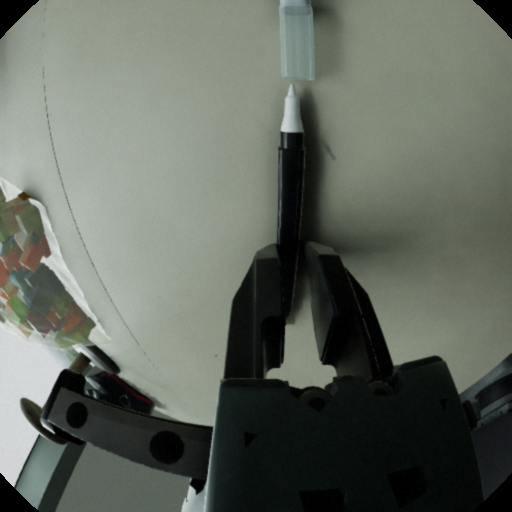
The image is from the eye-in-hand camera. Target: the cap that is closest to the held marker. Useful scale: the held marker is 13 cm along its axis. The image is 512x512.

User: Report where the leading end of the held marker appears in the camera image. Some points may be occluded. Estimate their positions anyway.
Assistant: (292,83)
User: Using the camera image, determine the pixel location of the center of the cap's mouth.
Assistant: (298,78)
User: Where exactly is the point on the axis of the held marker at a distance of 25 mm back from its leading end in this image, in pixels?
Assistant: (291,151)
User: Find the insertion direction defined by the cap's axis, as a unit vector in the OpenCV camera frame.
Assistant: [-0.04, -0.79, -0.61]
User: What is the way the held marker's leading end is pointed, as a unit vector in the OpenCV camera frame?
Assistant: [-0.03, -0.79, -0.61]
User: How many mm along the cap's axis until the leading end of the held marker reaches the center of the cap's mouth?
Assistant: 2 mm
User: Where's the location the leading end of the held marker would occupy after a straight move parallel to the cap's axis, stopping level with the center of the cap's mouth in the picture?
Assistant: (292,78)
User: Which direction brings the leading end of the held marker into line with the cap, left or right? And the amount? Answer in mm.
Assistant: 2 mm right
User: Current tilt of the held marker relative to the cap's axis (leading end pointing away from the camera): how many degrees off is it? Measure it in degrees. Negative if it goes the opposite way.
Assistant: 0
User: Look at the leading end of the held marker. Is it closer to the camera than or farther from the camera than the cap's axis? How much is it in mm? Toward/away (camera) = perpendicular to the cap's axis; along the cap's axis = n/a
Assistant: Hard to tell from this view: probably between 4 mm closer and 10 mm farther. A closer look or another angle would help.
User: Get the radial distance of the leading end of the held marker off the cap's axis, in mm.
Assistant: 3
